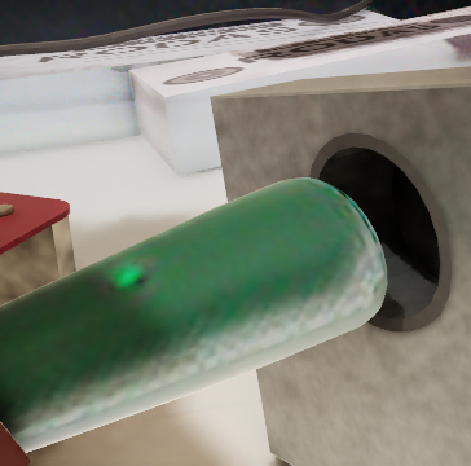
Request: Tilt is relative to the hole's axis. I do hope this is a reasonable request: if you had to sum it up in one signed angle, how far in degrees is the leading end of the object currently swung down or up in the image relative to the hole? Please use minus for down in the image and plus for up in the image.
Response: +5°
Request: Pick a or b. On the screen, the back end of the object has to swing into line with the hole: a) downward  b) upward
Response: b
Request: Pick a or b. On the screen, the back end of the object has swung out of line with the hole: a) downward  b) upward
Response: a
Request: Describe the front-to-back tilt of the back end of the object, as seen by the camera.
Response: Leaning away from the camera
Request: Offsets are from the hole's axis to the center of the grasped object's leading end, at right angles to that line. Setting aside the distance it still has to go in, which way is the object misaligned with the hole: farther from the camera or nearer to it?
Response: Farther
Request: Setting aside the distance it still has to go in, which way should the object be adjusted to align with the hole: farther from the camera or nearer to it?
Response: Nearer
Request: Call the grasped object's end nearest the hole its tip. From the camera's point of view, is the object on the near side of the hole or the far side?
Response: The far side.
